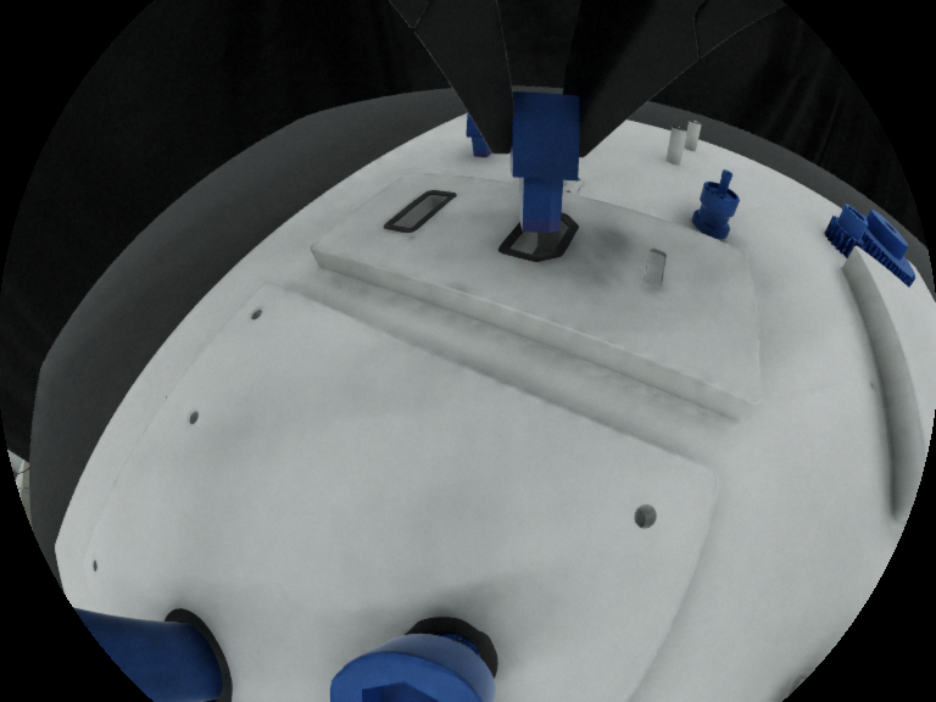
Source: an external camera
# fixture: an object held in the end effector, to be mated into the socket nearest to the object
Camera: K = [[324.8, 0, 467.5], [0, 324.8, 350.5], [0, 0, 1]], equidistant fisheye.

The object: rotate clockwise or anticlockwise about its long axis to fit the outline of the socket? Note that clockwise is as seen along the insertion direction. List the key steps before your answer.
Across its lower end, its midline runs from [520, 222] to [555, 223]
Matched to the socket, that would run from [521, 220] to [555, 225]
So it's rolled about 25° anticlockwise
Answer: Clockwise
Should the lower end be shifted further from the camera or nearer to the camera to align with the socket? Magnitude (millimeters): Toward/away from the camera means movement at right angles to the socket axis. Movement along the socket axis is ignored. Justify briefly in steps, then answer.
Lower end at [537, 222], socket at [543, 232]
Gap along the axis ≈ 5.3 mm
Pushed straight in, it lands at [537, 242]
Its miss has a component of 9.6 px nearer to the camera
Scale that way ≈ 2.34 px/mm
Offset = 9.6 / 2.34 = 4.1 mm
Answer: Further, 4.1 mm
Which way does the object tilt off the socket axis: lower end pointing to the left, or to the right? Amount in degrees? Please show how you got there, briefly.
Lower end at [537, 222]
20 mm back along its center line: [540, 133]
If it were straight, that would be at [537, 136]
The difference has a component of 2.6 px to the right
At about 5.08 px/mm, that's 2.6 / 5.08 = 0.5 mm
Its top leans asin(0.5 / 20) = 1° that way, so its lower end points to the left
Answer: Left, 1°
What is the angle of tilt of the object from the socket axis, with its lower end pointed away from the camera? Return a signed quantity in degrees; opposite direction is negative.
-19
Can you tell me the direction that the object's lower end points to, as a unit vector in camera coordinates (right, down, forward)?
[0.04, 0.81, 0.59]
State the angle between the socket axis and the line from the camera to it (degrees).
57°
